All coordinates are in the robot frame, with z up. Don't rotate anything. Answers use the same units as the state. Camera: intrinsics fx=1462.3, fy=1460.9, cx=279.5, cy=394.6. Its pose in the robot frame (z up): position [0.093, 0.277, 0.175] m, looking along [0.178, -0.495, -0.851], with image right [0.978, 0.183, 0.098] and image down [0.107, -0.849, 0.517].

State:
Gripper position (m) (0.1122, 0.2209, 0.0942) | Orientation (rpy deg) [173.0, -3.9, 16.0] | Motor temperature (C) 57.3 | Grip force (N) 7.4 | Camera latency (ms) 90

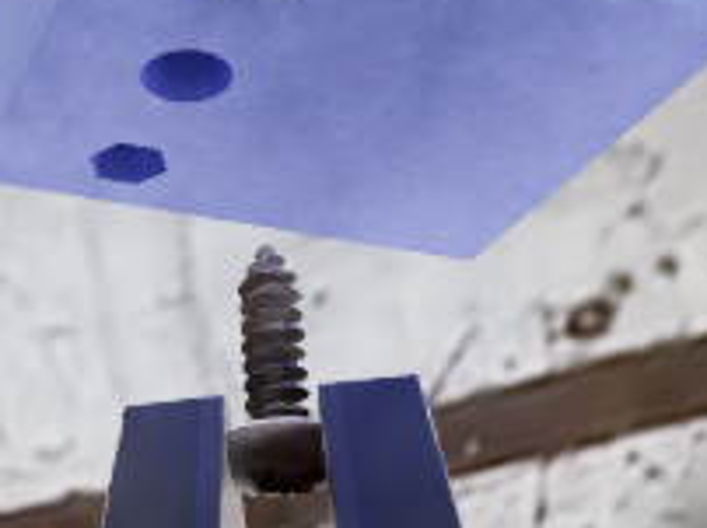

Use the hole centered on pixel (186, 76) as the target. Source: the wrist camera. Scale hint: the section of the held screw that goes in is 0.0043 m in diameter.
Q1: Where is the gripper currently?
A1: (0.1122, 0.2209, 0.0942)

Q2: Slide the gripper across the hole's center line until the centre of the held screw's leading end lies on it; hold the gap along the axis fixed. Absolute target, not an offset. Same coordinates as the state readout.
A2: (0.1072, 0.2212, 0.0950)

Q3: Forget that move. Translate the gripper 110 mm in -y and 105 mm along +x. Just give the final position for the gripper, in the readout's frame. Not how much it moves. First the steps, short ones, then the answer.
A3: Now at (0.1122, 0.2209, 0.0942)
Move by (0.1050, -0.1100, 0.0000)
x: 0.1122 + 0.1050 = 0.2172
y: 0.2209 - 0.1100 = 0.1109
z: 0.0942 + 0.0000 = 0.0942
So: (0.2172, 0.1109, 0.0942)

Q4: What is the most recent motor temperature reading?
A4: 57.3 C
